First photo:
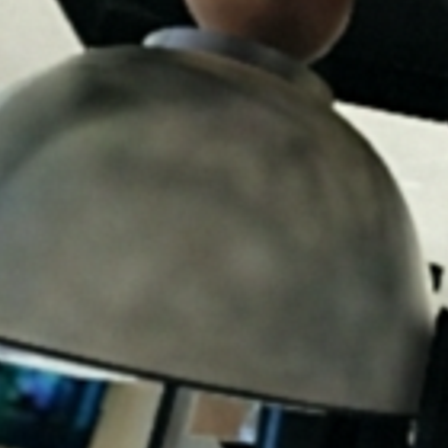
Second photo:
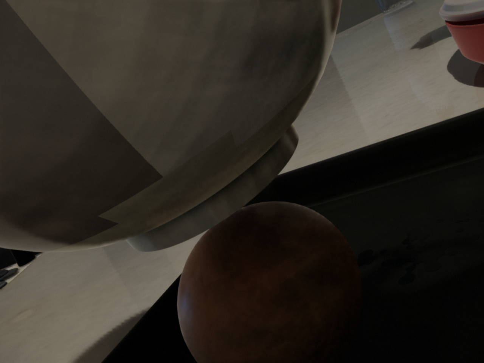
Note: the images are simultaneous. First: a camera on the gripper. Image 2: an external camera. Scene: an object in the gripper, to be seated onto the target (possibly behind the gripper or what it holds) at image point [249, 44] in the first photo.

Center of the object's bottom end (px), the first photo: [241, 81]
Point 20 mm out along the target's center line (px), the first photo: [228, 117]
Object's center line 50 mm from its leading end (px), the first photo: [184, 287]
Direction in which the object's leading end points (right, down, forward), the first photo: [0.23, -0.96, 0.15]
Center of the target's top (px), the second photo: [230, 221]
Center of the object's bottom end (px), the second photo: [212, 184]
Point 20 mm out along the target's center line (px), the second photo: [189, 145]
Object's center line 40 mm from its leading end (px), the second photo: [105, 31]
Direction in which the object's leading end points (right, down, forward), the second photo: [0.53, 0.78, 0.33]
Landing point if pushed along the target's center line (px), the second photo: [231, 221]
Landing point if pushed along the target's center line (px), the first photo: [251, 46]
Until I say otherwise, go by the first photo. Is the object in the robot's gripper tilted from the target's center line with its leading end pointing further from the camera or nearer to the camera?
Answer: Nearer
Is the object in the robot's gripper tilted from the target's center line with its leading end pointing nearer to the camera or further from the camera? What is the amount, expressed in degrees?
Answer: Nearer, 9.2 deg
